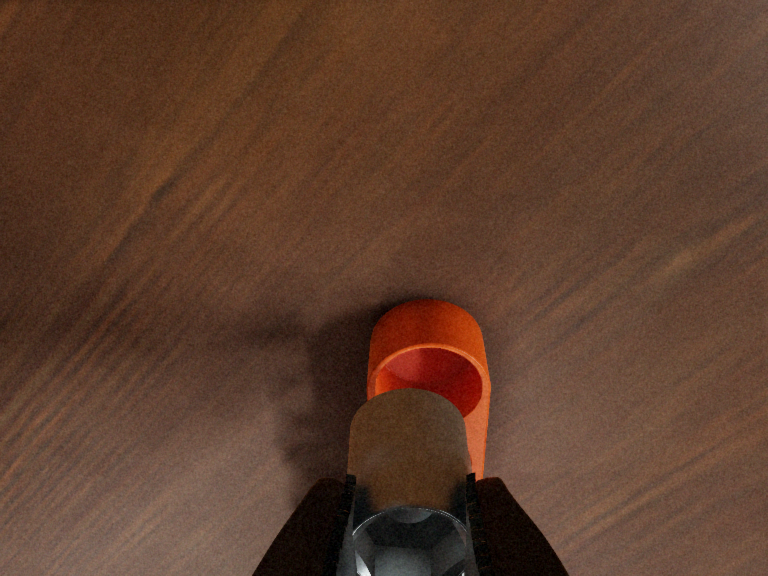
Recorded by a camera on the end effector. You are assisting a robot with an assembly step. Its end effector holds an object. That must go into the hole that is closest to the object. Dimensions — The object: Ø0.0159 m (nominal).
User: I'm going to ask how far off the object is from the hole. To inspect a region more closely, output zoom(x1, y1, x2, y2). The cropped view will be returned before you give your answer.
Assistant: zoom(270, 136, 710, 576)
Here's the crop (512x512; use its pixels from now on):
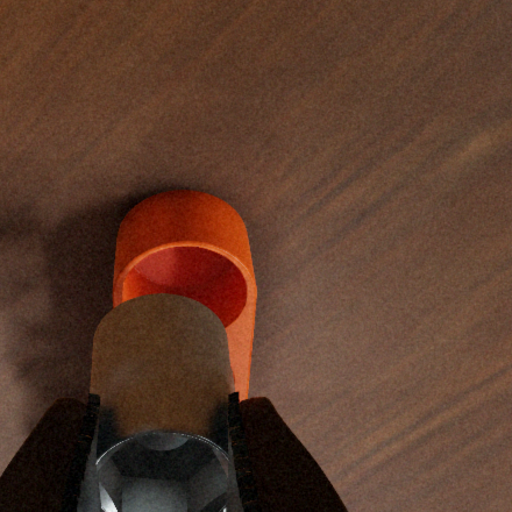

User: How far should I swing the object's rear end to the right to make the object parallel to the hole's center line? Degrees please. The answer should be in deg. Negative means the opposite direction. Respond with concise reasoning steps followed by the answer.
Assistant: Leading end at [160, 342]
20 mm back along its center line: [164, 479]
If it were straight, that would be at [162, 485]
The difference has a component of 2.6 px to the right
At about 9.97 px/mm, that's 2.6 / 9.97 = 0.3 mm
Its rear end leans asin(0.3 / 20) = 1° that way, so its leading end points to the left
Answer: -1

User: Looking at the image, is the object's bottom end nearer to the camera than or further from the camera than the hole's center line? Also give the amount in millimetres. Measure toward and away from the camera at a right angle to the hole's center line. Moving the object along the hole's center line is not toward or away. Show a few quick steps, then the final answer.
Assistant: Leading end at [160, 342], hole at [184, 294]
Gap along the axis ≈ 11.5 mm
Pushed straight in, it lands at [159, 277]
Its miss has a component of 17.5 px nearer to the camera
Scale that way ≈ 5.84 px/mm
Offset = 17.5 / 5.84 = 3.0 mm
Answer: 3.0 mm nearer

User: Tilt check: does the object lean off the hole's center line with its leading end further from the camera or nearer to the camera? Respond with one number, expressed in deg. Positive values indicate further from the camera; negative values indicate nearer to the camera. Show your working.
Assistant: If it were straight, the object would be seen about 45° from end-on
It's seen about 42° from end-on
Its rear end leans 45 - 42 = 3° nearer to the camera, so its leading end points further from the camera
Answer: 3

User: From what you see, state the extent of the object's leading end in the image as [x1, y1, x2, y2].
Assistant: [93, 290, 227, 391]

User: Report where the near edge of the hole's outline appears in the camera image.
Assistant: [183, 246]

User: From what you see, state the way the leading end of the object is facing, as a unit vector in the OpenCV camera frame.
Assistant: [0.00, -0.54, 0.84]

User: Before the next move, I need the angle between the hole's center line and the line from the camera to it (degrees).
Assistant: 42

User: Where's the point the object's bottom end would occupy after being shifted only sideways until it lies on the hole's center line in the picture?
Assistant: [187, 360]
